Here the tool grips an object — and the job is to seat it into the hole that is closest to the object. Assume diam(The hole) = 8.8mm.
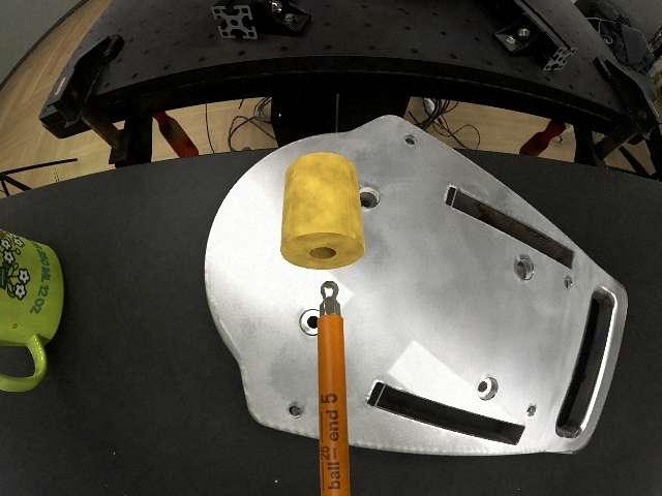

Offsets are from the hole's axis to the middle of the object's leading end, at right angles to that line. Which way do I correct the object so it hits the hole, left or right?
left
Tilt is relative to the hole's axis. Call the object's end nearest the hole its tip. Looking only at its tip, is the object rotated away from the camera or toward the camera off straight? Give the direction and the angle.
Away from the camera, 4.9°
